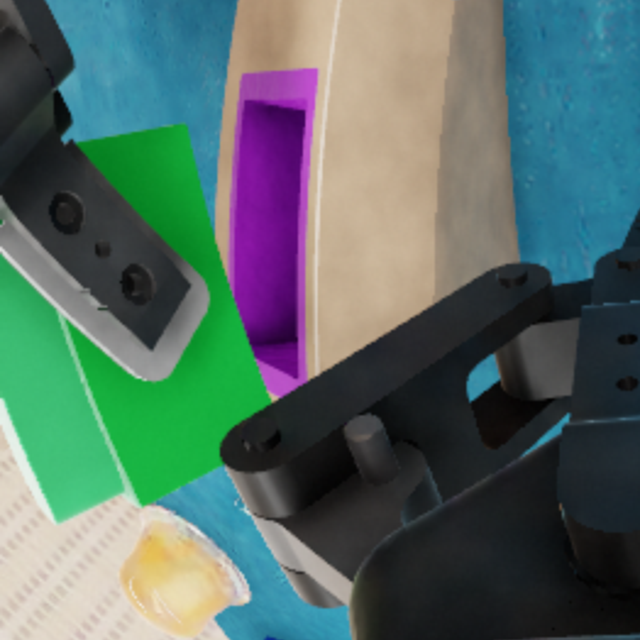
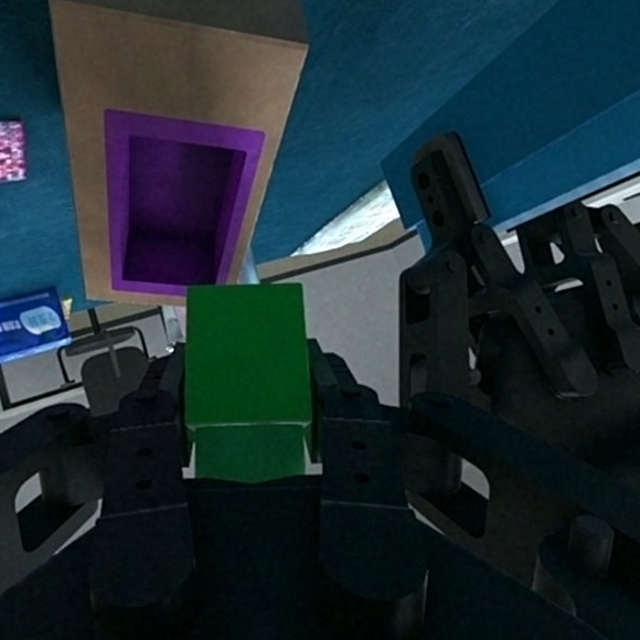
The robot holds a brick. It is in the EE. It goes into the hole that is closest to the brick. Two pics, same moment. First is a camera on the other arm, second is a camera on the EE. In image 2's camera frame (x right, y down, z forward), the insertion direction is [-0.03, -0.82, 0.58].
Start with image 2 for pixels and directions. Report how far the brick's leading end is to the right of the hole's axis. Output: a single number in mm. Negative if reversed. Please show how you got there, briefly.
Leading end at (244, 318), hole at (175, 225)
Gap along the axis ≈ 29.0 mm
Pushed straight in, it lands at (242, 249)
Its miss has a component of 67.5 px to the right
Scale that way ≈ 2.91 px/mm
Offset = 67.5 / 2.91 = 23.2 mm
Final answer: 23.2

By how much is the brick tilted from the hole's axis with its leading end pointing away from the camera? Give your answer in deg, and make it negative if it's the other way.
-16

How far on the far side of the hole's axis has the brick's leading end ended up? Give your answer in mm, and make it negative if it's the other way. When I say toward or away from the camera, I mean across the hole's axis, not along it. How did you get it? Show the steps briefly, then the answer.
Image 2: leading end at (244, 318), hole at (175, 225)
Image 1: leading end at (200, 284), hole at (263, 232)
Let g be the gap along the axis, d the offset away from image 2's camera, and s the offset to the right in image 2
s ≈ 23.2 mm
In image 2 it looks 27.5 mm out along the axis: 0.73 g + 0.68 d - 0.07 s = 27.5
In image 1 it looks 11.2 mm across the axis (down is positive): 1.0 d - 0.02 s = 11.2
Solving: g = 29.0 mm, d = 11.7 mm
Final answer: 11.7

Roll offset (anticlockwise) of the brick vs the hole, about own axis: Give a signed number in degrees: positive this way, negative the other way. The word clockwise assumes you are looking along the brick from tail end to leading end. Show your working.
Across its leading end, its midline runs from (197, 319) to (292, 316)
Matched to the hole, that would run from (197, 316) to (290, 319)
So it's rolled about 12° anticlockwise
Final answer: 12
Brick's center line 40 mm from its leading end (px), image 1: (33, 342)
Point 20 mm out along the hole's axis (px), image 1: (195, 229)
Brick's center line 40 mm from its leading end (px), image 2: (249, 447)
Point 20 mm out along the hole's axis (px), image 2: (172, 272)
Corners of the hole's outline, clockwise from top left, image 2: (118, 133), (247, 151), (214, 288), (121, 280)
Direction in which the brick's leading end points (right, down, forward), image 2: [-0.03, -0.94, 0.33]
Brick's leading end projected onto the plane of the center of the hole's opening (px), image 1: (311, 283)

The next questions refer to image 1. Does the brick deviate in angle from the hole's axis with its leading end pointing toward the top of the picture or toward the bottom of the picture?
Up

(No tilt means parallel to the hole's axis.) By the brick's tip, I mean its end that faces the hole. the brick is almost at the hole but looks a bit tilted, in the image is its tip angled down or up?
its tip is angled up.
